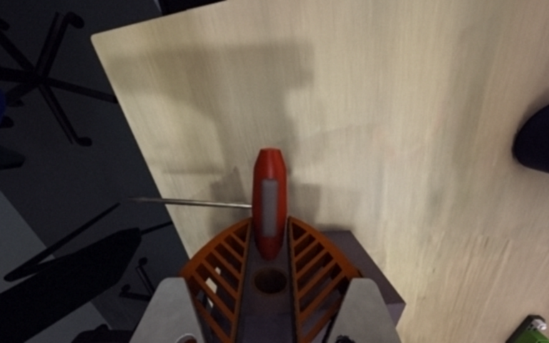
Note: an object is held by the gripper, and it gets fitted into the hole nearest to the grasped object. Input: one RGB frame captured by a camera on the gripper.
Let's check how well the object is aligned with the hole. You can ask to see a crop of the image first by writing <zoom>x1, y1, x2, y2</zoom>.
<zoom>200, 120, 390, 310</zoom>
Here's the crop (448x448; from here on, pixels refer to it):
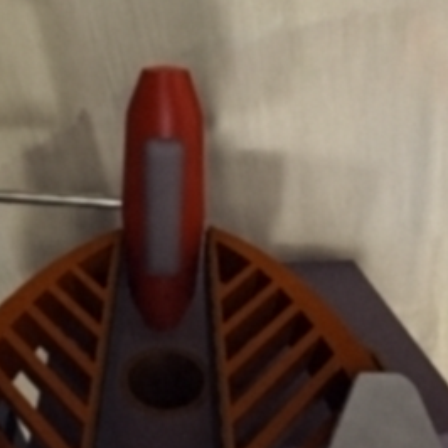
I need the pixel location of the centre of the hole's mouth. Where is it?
[166, 378]
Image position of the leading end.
[161, 322]
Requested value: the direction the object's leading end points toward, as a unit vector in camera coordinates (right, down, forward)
[-0.02, 0.95, 0.32]
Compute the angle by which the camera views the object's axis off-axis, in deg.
44°
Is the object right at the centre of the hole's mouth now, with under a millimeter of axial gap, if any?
No
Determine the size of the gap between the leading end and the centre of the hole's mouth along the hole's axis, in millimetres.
14.0 mm
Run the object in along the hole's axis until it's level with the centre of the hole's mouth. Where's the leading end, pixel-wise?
[160, 354]
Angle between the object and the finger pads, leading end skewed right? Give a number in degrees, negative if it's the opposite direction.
-2
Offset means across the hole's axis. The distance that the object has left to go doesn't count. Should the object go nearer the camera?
Yes
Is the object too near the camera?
No
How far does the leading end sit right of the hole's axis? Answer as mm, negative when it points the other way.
-2.0
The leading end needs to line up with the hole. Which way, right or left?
Right
